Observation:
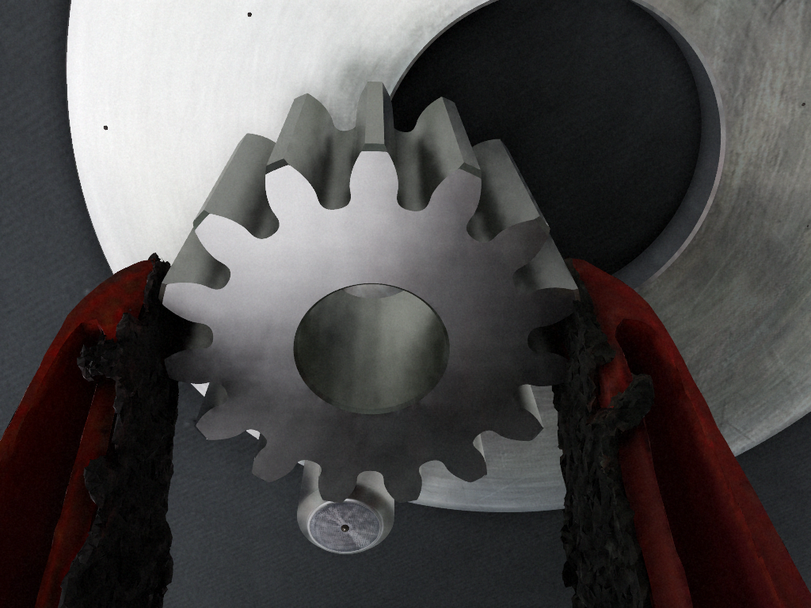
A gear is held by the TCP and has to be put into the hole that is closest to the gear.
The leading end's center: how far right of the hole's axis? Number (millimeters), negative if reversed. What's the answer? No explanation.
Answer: -25.8
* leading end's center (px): [373, 246]
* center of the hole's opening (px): [547, 174]
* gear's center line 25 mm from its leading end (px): [371, 351]
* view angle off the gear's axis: 24.8°
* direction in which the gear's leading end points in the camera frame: [-0.03, -0.49, 0.87]
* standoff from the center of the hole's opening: 15.1 mm
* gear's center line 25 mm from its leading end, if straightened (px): [368, 351]
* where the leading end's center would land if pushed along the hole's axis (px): [374, 203]
